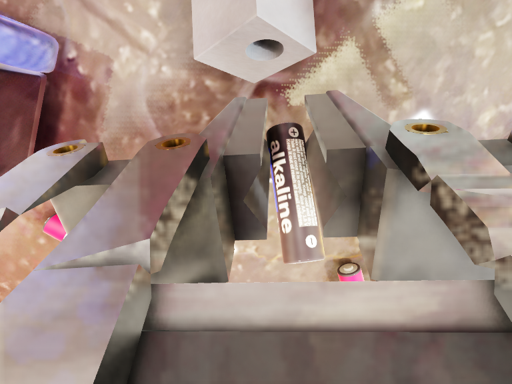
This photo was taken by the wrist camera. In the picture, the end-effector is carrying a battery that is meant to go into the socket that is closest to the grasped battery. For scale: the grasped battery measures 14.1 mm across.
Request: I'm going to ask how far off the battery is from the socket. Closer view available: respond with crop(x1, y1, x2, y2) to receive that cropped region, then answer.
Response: crop(160, 0, 430, 270)
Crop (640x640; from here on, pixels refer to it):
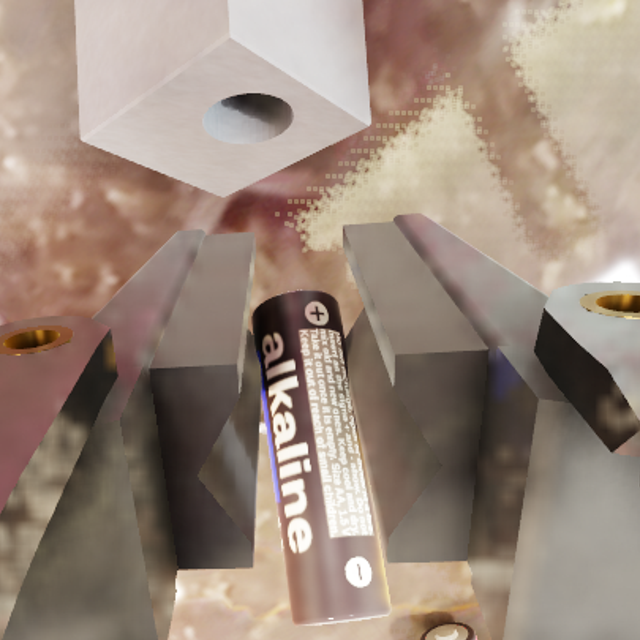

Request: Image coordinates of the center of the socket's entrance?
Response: (248, 120)

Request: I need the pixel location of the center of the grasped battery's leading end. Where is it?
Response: (293, 302)

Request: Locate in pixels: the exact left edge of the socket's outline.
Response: (202, 124)

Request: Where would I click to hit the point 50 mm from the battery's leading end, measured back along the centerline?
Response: (342, 620)

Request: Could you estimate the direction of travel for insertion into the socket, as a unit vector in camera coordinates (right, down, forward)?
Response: [-0.05, -1.00, 0.07]

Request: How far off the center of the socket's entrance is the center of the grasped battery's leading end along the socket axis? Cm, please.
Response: 3.07 cm

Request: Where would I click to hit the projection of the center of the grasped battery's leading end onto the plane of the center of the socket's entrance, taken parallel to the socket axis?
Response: (281, 119)

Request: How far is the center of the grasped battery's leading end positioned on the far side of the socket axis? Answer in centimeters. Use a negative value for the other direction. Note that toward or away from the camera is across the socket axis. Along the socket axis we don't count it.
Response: +0.07

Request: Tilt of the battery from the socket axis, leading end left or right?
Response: Left

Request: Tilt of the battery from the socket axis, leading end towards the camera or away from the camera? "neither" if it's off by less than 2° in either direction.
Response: Away
